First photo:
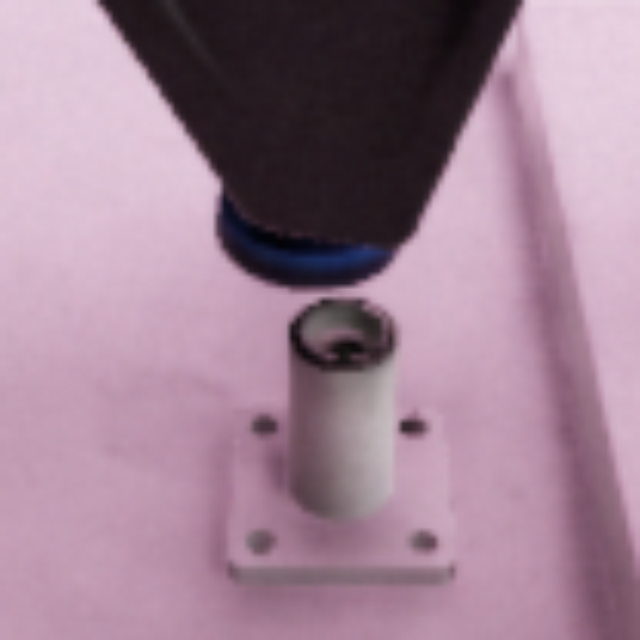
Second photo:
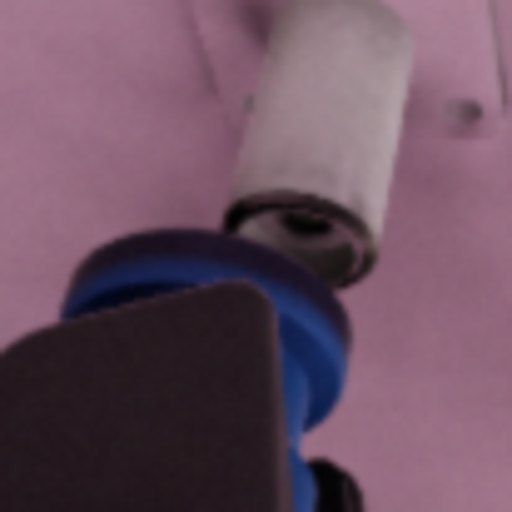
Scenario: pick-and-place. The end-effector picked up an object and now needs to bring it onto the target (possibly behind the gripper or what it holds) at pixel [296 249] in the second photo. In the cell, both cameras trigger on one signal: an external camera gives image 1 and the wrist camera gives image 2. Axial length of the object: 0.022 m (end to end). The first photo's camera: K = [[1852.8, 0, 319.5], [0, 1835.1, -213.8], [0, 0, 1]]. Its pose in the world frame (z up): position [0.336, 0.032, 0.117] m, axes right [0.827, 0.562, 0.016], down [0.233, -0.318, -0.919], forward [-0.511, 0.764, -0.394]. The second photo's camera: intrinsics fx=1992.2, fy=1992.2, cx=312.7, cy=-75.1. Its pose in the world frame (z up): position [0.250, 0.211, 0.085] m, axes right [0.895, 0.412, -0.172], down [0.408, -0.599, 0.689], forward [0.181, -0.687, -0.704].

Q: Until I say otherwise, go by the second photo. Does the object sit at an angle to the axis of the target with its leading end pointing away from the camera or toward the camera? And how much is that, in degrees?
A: away, 1.4 deg
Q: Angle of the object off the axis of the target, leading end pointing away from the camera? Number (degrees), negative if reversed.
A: 1.4
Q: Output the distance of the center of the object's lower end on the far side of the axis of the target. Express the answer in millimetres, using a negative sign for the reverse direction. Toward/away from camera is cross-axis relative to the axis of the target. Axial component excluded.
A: -2.0
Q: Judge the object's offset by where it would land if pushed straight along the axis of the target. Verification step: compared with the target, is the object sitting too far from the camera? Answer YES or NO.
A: NO
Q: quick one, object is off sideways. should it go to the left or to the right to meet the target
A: to the right
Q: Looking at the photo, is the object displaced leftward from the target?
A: Yes
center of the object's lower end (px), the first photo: (309, 236)
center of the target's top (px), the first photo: (343, 329)
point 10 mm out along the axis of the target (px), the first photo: (346, 221)
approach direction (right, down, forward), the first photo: [-0.02, 0.92, 0.39]
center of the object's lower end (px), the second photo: (210, 313)
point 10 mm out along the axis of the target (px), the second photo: (260, 413)
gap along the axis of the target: 6.4 mm
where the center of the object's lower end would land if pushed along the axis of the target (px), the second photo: (236, 211)
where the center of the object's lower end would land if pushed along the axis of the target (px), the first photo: (308, 303)
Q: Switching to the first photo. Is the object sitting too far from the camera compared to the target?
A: Yes
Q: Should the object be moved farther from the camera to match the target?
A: No
